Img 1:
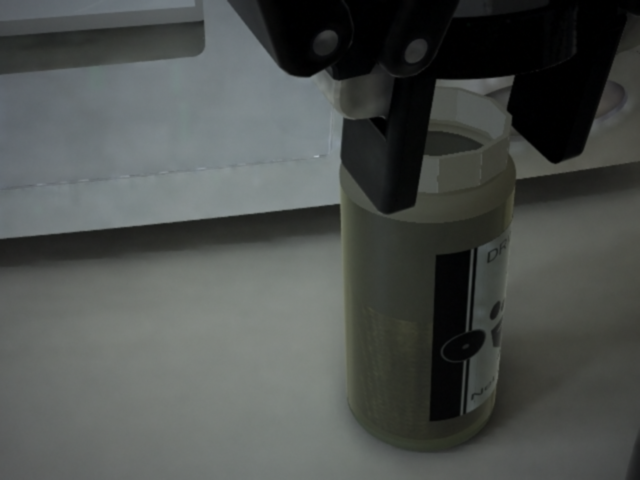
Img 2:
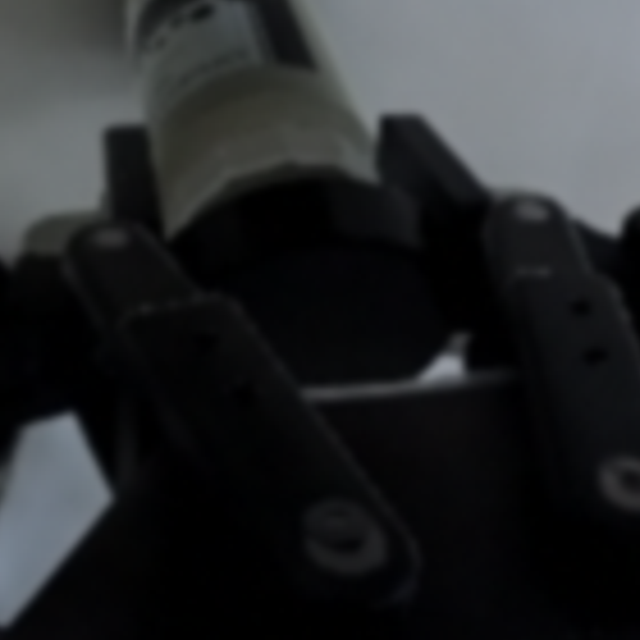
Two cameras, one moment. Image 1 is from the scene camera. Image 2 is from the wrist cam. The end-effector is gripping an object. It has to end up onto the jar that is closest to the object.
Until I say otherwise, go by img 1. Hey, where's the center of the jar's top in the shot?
[428, 119]

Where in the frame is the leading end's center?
[471, 47]

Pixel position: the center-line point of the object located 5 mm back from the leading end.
[471, 24]

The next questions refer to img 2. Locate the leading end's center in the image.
[295, 283]

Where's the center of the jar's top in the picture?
[283, 245]

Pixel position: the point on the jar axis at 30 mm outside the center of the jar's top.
[318, 378]

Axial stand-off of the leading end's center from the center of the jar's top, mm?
21 mm

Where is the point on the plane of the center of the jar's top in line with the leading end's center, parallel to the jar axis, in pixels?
[271, 196]

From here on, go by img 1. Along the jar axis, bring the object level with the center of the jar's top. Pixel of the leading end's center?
[466, 134]

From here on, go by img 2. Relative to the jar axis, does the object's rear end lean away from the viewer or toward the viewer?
Away

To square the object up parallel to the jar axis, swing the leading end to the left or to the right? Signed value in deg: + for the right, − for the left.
-2.4

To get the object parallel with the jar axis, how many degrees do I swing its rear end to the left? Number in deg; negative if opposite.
-2.4

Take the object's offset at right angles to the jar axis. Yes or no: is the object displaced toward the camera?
Yes

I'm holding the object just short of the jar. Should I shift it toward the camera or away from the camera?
I should shift it away from the camera.

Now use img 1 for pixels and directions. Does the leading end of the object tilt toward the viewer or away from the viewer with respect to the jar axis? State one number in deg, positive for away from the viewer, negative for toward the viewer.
-6.0

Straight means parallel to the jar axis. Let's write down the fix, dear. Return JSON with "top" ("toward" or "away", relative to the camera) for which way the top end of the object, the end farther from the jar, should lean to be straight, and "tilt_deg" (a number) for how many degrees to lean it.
{"top": "toward", "tilt_deg": 6.0}
